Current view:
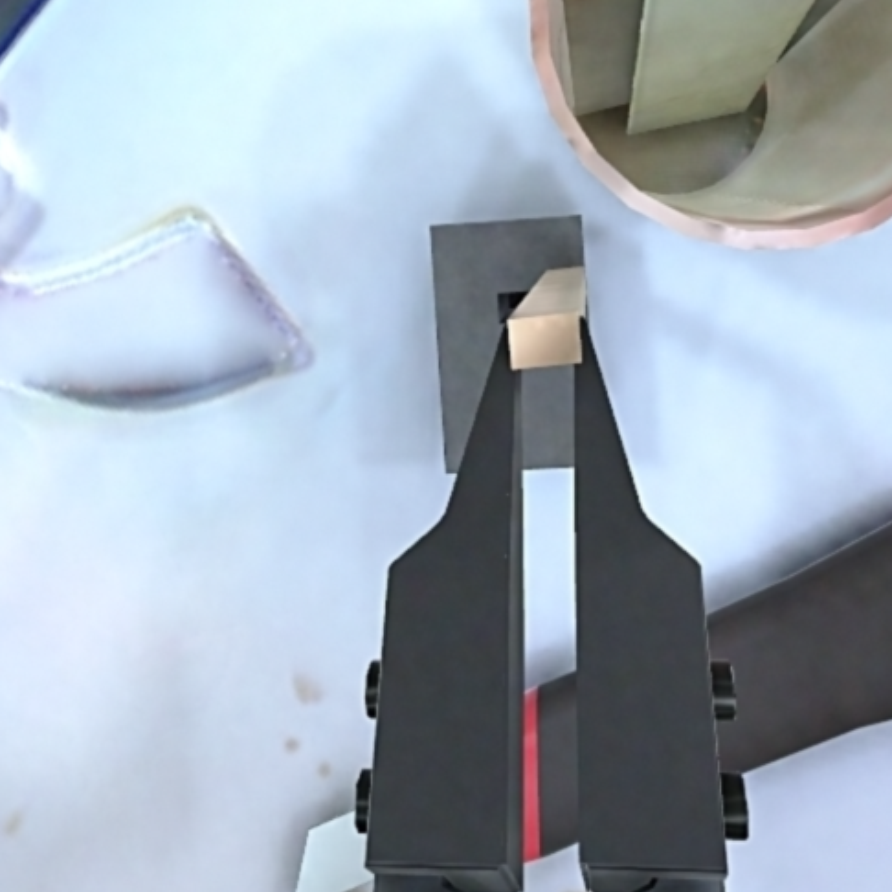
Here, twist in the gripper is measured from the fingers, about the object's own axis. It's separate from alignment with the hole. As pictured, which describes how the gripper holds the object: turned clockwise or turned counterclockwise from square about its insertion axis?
It's held turned counterclockwise from square.
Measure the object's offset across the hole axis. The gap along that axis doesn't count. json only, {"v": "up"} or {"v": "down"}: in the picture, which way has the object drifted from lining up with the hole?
{"v": "up"}
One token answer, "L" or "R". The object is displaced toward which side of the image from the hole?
R
